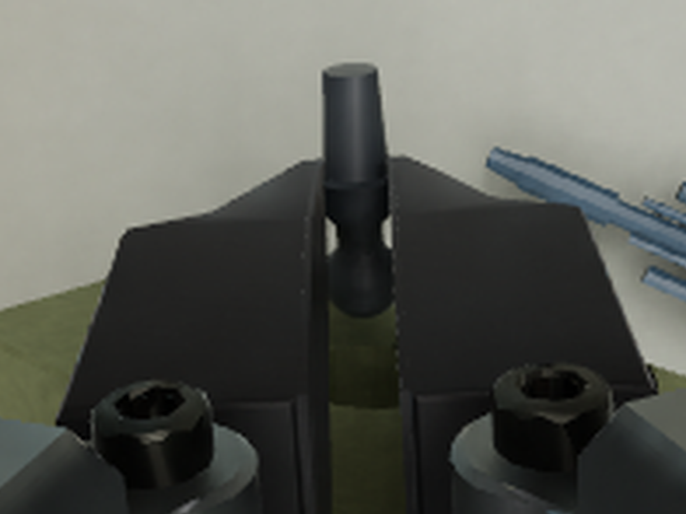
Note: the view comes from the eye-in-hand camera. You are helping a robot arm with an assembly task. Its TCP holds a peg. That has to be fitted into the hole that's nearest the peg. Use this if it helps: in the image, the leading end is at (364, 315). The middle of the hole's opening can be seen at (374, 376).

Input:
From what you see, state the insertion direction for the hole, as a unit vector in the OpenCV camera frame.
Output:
[0.00, 0.97, 0.22]
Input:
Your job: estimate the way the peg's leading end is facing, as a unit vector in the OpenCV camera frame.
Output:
[0.06, 0.96, 0.27]
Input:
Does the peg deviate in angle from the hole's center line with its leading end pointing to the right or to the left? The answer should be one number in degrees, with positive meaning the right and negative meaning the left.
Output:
3
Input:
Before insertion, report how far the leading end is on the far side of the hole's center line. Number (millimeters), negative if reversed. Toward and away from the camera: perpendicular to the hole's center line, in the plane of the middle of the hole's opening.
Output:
9.8
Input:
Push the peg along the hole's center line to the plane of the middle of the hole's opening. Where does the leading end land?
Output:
(364, 332)
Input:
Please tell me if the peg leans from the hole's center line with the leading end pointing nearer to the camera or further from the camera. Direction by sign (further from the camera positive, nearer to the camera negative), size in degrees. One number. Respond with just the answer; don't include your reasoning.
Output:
3
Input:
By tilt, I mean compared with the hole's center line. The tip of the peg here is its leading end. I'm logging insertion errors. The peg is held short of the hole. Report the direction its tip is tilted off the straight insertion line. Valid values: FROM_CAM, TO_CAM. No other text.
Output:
FROM_CAM
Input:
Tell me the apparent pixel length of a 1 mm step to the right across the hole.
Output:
11.9
